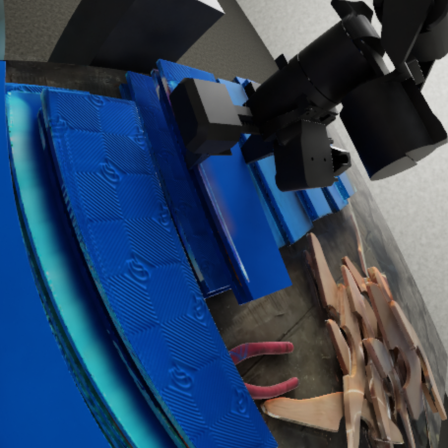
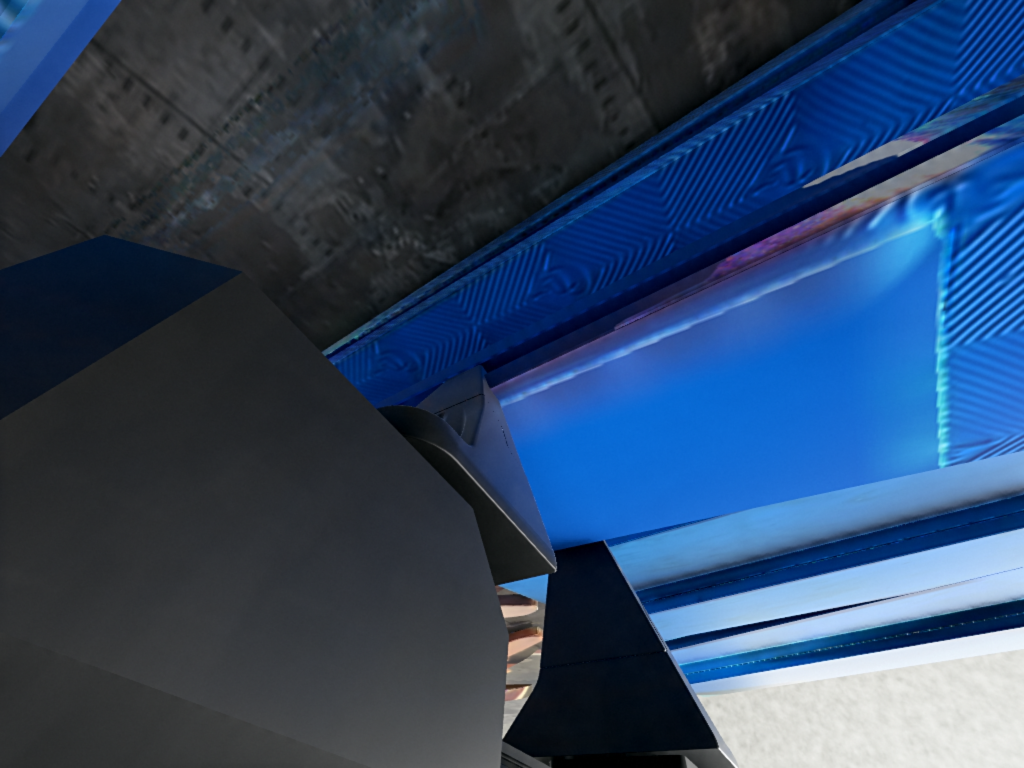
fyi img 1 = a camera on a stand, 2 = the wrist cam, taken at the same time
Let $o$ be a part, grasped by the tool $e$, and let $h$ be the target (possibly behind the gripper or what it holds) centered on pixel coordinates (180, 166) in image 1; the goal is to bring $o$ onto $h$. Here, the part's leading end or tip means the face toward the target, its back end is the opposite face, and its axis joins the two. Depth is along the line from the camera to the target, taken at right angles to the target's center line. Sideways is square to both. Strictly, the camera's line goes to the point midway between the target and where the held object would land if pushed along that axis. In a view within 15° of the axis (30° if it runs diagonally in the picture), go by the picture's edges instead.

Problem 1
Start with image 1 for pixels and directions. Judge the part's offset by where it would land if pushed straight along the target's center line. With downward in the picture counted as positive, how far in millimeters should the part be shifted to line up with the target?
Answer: -28 mm
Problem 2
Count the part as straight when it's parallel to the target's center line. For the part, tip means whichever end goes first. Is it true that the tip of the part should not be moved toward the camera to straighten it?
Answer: No
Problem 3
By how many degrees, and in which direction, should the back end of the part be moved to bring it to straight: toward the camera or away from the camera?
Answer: 7.0°, away from the camera
